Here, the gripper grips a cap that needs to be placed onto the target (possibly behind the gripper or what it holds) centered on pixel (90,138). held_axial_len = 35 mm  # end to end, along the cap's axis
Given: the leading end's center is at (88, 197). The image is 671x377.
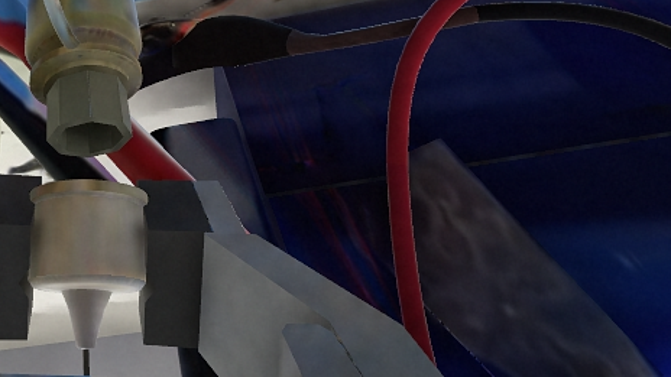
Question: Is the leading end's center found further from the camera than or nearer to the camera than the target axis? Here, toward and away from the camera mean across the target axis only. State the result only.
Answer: further
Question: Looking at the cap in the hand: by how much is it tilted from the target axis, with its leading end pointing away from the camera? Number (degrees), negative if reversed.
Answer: -6
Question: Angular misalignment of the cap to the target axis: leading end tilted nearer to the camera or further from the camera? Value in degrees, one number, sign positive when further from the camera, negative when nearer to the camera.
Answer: -6
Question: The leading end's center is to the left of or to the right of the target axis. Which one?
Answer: left
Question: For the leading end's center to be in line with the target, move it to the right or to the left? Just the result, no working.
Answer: right
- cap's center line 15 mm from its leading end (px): (86, 309)
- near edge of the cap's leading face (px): (86, 179)
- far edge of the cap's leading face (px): (90, 211)
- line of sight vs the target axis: 64°
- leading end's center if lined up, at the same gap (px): (92, 171)
